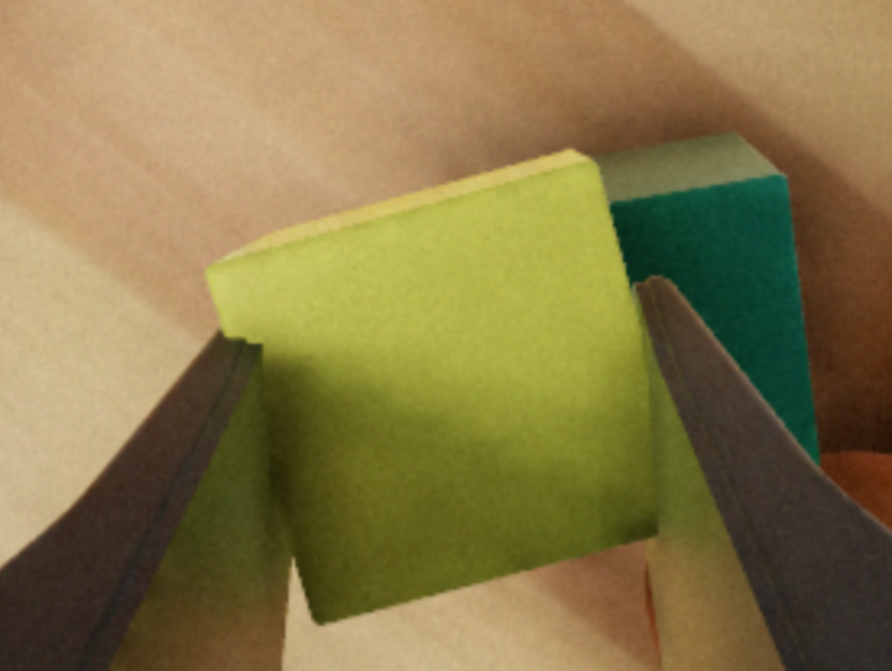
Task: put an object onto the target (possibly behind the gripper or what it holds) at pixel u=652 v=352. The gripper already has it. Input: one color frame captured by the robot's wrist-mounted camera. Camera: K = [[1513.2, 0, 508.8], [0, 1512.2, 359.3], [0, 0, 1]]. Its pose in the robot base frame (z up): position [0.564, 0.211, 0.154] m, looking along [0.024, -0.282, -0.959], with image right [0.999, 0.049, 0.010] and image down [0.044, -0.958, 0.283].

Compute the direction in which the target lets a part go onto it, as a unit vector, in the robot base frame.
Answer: [0.00, 0.00, -1.00]
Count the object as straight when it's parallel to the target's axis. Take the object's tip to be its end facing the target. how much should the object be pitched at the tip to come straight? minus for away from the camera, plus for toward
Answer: +7°
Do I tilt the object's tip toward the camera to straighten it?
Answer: Yes.
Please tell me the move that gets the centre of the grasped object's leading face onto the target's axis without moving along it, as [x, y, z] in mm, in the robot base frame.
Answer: [18.0, -1.2, 0.0]
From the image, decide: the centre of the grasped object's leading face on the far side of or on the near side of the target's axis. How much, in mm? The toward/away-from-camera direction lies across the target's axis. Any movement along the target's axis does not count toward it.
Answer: near side, 4.8 mm
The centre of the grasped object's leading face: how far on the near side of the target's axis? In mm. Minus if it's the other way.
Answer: 4.8
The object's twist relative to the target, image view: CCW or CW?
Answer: CCW
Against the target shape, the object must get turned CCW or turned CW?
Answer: CW
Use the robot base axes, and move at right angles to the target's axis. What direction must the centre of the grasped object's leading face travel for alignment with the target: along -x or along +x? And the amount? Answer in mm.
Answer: +x, 18.0 mm
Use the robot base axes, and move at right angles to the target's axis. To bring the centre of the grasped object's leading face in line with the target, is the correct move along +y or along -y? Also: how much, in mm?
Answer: -y, 1.2 mm
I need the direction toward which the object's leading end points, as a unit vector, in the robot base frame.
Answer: [0.01, -0.12, -0.99]
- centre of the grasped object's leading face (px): [461, 340]
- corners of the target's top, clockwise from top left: [471, 226], [789, 172], [823, 472], [523, 520]
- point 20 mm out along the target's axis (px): [676, 420]
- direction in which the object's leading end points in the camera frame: [0.00, -0.16, 0.99]
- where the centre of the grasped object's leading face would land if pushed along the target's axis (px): [462, 331]
